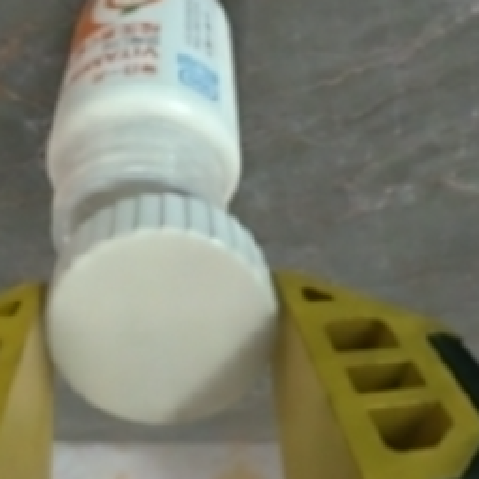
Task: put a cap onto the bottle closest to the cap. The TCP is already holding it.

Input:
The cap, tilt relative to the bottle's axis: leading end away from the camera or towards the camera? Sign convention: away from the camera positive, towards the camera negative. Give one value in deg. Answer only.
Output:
24
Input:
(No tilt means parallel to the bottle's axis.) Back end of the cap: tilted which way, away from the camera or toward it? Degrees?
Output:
Toward the camera, 24°
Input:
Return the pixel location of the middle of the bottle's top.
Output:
(137, 241)
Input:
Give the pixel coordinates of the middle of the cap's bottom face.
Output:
(161, 294)
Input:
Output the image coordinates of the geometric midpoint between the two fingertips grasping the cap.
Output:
(160, 295)
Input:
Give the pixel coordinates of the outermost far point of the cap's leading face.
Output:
(157, 381)
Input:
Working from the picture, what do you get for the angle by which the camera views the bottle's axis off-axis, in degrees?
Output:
49 degrees
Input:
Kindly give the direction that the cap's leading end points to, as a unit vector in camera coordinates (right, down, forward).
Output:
[-0.01, -0.36, 0.93]
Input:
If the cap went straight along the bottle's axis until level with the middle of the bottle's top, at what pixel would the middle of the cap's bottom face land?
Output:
(162, 244)
